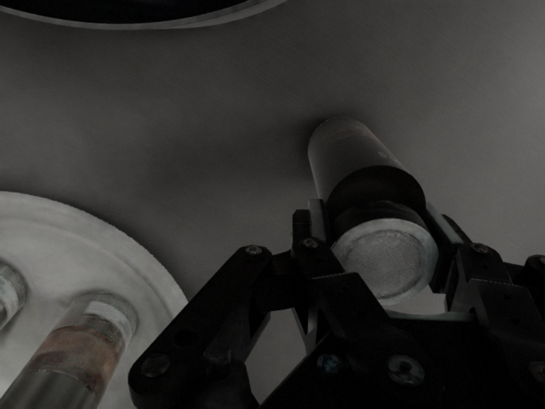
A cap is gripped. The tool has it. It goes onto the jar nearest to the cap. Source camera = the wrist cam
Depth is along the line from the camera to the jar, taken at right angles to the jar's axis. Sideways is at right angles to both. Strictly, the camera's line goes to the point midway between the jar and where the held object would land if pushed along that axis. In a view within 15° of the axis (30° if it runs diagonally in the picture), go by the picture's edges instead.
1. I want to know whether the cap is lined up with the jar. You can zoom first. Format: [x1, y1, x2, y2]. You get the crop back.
[270, 110, 470, 310]
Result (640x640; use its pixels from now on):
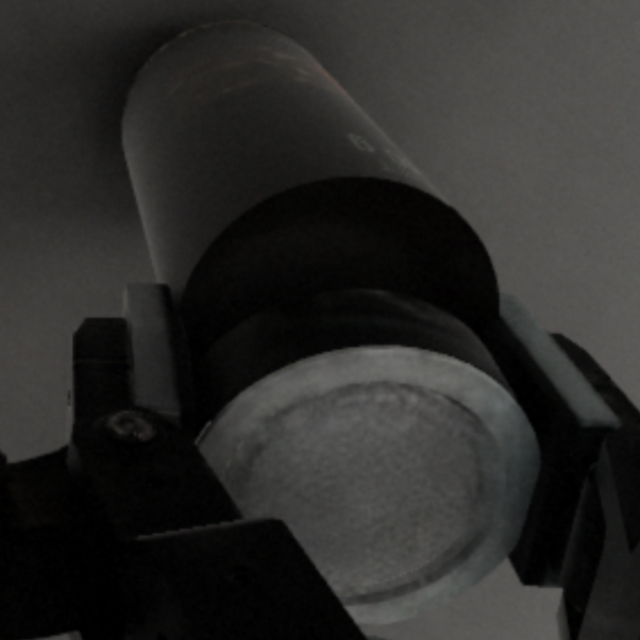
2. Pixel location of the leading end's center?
(334, 432)
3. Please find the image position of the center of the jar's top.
(336, 328)
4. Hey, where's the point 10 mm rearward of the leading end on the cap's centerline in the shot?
(353, 484)
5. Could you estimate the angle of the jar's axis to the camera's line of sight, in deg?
30°
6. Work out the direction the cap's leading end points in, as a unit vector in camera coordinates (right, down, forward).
[0.02, -0.50, 0.86]
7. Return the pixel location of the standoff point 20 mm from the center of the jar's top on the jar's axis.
(379, 408)
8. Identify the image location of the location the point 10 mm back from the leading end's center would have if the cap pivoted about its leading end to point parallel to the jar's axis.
(355, 477)
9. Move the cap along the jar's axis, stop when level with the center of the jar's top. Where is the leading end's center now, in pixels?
(318, 397)
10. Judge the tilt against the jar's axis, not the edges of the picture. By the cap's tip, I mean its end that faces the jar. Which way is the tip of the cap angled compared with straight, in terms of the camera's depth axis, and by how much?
Toward the camera, 4°
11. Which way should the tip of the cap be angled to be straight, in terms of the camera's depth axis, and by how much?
Away from the camera, 4°
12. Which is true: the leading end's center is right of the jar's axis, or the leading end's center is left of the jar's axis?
Left
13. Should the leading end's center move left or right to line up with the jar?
Right
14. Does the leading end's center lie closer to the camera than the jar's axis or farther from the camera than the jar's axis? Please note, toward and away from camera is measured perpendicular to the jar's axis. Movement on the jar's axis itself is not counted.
Farther
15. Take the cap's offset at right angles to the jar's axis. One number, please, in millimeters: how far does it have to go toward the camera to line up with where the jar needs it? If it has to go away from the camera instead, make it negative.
+8 mm
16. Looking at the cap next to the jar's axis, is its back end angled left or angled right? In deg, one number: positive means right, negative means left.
-3
